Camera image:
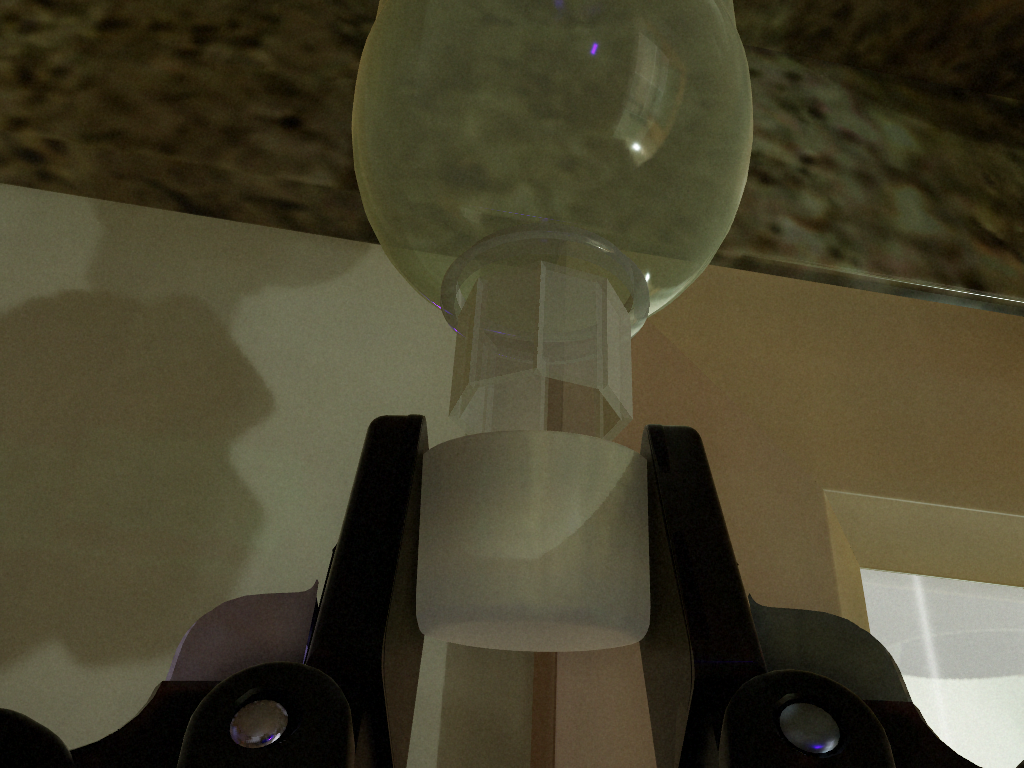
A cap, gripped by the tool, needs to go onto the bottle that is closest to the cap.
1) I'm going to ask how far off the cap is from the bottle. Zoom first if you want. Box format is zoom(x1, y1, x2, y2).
zoom(310, 330, 710, 730)
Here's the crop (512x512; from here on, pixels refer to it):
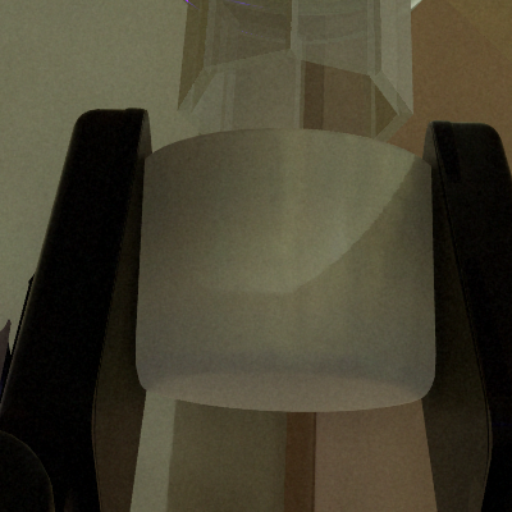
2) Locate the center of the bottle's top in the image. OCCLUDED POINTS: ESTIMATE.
(294, 112)
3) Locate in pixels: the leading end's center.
(287, 181)
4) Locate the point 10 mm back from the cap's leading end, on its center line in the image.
(285, 287)
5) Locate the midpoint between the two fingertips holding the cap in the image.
(285, 192)
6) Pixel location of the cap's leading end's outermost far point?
(286, 223)
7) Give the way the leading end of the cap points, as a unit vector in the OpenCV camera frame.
[0.04, -0.91, 0.41]
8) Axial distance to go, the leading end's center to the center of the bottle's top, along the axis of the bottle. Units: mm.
7.4 mm
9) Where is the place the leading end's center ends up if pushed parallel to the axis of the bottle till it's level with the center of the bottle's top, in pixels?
(290, 111)
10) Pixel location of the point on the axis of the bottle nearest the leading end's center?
(291, 181)
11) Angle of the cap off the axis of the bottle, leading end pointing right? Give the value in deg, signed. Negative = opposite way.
-1
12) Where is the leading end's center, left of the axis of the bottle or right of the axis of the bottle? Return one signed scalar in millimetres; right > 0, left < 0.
-0.4
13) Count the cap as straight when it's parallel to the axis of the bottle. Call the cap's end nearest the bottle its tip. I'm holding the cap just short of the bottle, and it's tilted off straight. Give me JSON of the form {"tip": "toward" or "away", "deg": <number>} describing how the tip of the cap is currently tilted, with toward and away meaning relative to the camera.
{"tip": "toward", "deg": 8}
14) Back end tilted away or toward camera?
away
